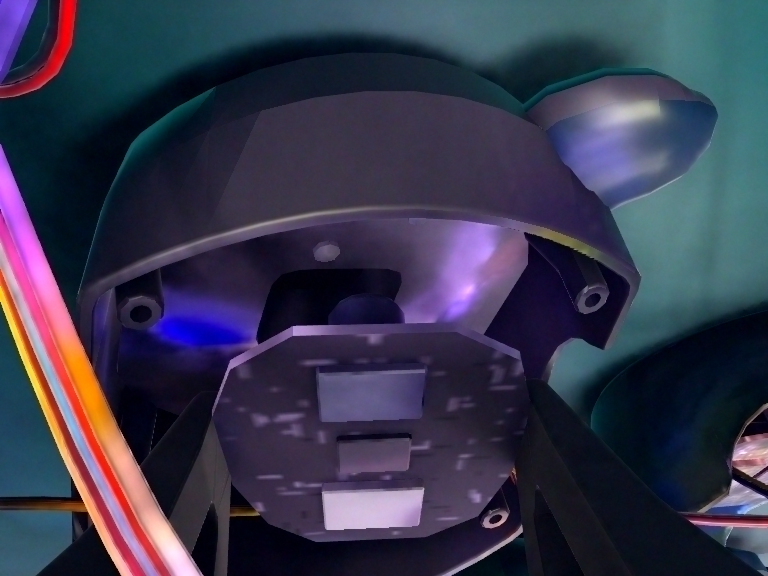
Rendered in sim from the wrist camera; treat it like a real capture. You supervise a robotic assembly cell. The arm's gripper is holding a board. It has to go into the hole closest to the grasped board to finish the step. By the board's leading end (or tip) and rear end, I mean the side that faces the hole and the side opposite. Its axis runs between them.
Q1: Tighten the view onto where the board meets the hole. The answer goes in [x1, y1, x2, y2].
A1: [180, 200, 530, 550]
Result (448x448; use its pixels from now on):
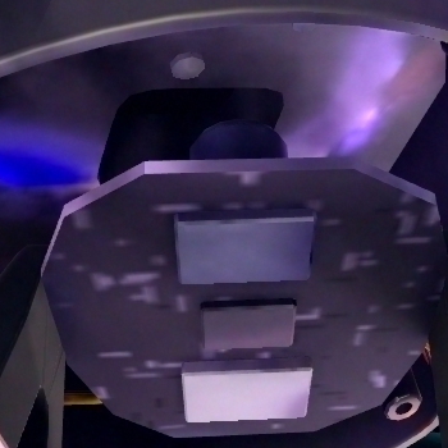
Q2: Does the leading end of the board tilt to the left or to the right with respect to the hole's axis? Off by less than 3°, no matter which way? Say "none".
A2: Right
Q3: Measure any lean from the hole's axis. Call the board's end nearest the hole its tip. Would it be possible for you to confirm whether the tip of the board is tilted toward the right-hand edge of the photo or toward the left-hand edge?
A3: It is tilted toward the right-hand edge.
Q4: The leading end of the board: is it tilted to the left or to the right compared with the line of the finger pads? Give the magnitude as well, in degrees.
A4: 0.4° left
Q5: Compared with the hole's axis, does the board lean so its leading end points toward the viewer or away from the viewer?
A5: Away
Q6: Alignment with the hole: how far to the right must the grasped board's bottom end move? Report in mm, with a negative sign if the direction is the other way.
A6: -5.7
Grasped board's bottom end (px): (237, 142)
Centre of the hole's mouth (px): (189, 141)
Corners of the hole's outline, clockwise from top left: (121, 88), (294, 86), (246, 186), (90, 194)
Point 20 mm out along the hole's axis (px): (226, 284)
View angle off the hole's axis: 56.0°
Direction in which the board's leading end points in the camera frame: [-0.05, -0.81, 0.58]
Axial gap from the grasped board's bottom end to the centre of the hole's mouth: 1.8 mm
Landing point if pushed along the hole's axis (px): (234, 130)
